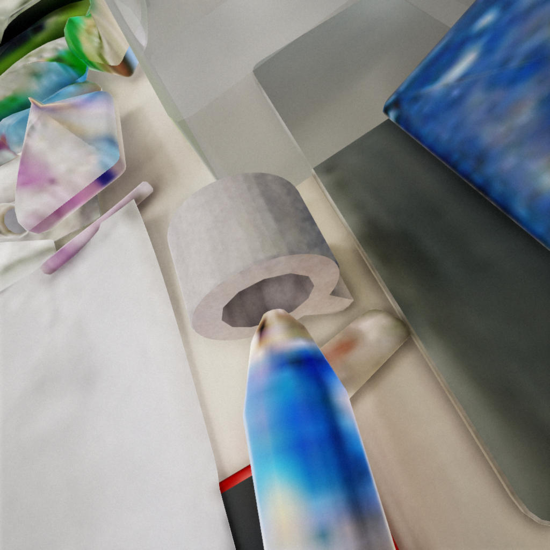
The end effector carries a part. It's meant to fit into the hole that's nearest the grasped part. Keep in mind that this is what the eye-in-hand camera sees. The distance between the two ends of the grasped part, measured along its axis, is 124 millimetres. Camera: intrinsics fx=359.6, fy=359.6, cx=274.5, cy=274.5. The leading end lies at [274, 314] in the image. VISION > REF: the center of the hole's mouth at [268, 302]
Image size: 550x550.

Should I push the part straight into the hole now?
Not yet. Swing the part's back end 8 deg right, pivoting on its leading end. Then slide it straight in.
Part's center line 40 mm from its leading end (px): [316, 493]
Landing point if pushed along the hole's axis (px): [269, 302]
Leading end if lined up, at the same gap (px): [273, 314]
